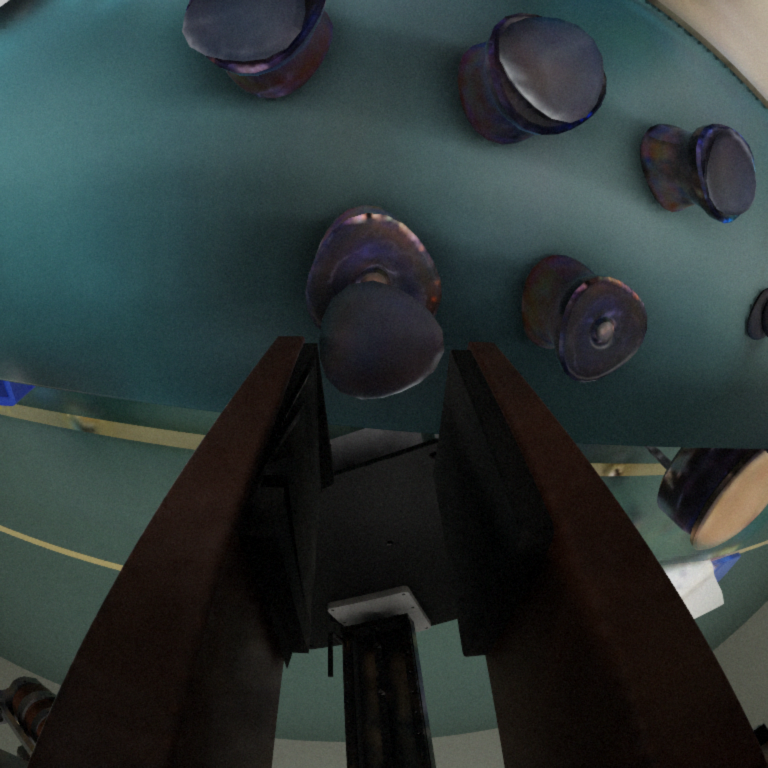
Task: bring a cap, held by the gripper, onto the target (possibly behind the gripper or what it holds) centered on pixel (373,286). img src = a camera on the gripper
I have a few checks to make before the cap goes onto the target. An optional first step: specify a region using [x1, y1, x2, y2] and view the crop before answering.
[180, 70, 570, 460]
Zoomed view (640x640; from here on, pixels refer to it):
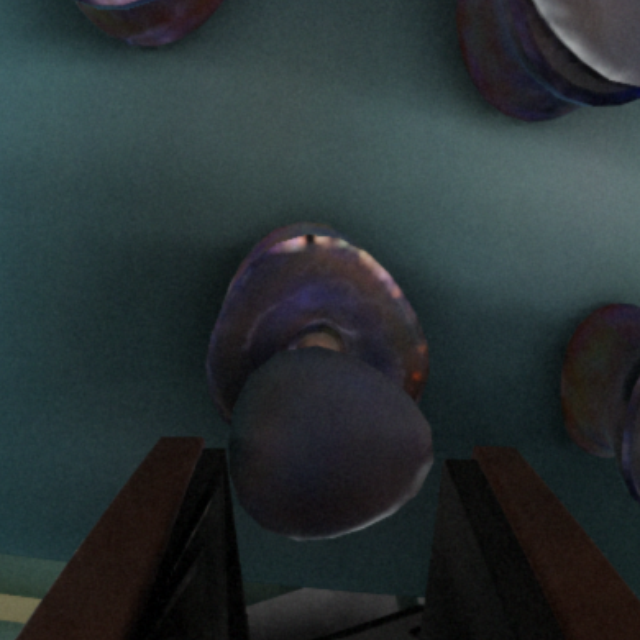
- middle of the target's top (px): (317, 354)
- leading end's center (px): (325, 446)
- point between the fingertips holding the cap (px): (334, 567)
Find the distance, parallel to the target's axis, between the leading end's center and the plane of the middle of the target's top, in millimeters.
Hard to tell when looking along the axis: probably 1 to 12 mm. A look from the side would help.
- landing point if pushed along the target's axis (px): (321, 426)
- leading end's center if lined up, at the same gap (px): (320, 369)
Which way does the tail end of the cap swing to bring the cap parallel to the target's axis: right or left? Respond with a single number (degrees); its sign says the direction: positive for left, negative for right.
-3
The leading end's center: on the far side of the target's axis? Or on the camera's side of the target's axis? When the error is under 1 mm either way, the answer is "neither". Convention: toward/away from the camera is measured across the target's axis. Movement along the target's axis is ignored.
far side
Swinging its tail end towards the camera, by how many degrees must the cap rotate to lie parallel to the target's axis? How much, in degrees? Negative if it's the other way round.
-2
